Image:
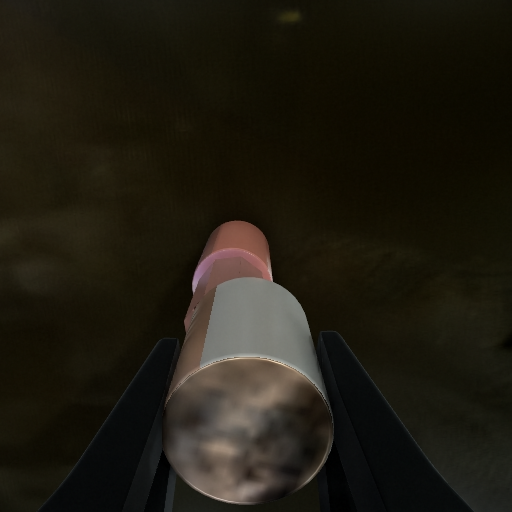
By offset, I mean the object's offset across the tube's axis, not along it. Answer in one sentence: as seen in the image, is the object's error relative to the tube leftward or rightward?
Its error is rightward.

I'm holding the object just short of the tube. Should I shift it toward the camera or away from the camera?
I should shift it away from the camera.

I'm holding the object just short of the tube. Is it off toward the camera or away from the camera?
It's off toward the camera.
